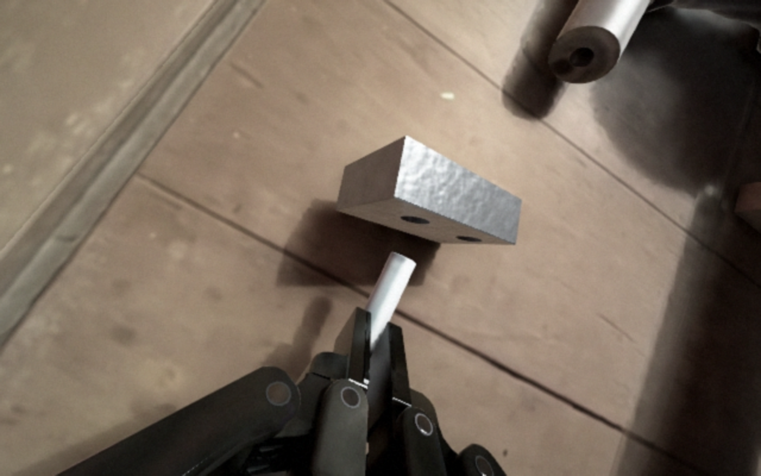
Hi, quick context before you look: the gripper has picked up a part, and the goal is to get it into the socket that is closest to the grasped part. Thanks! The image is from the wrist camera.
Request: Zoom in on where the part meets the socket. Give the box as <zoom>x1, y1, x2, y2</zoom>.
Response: <zoom>310, 180, 500, 370</zoom>
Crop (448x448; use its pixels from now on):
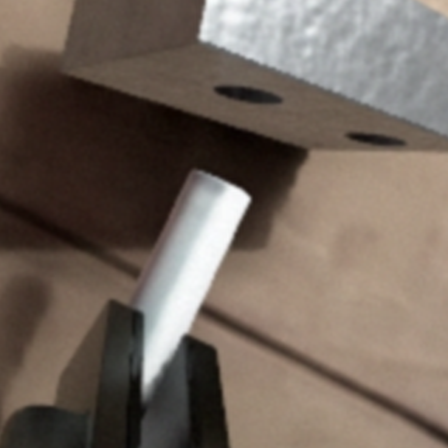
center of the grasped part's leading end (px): (221, 183)
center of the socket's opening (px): (247, 95)
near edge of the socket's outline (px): (249, 87)
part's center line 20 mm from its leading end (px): (175, 279)
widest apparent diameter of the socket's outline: 71 px
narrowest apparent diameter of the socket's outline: 15 px
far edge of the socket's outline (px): (246, 102)
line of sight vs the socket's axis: 78 degrees
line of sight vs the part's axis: 85 degrees
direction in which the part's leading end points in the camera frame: [0.44, -0.89, 0.11]
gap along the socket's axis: 18.5 mm
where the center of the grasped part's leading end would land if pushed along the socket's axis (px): (239, 88)
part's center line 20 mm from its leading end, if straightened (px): (201, 288)

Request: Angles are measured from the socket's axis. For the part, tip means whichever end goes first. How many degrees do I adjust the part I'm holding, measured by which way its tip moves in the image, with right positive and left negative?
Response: -15°

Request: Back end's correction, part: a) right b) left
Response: a

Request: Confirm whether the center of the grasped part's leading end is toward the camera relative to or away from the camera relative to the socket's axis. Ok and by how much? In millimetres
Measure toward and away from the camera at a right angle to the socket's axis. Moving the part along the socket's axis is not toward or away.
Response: Hard to tell from this view: probably between 12.0 mm toward and 0.0 mm. A closer look or another angle would help.
